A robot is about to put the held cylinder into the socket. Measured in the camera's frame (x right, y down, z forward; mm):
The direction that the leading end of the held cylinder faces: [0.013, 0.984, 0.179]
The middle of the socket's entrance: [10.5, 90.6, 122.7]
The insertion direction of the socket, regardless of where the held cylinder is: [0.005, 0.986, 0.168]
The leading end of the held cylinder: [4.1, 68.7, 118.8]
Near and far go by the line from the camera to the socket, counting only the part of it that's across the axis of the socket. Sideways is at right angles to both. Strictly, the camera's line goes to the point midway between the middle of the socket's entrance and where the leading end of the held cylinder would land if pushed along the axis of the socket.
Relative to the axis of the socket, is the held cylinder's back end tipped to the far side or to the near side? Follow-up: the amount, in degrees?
near side, 1 degree

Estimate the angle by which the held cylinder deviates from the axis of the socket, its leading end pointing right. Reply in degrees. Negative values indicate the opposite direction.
0

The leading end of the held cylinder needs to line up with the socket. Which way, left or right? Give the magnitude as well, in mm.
right, 6.3 mm

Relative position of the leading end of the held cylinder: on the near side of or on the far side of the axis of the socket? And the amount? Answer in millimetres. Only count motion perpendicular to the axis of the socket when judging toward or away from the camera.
near side, 0.5 mm
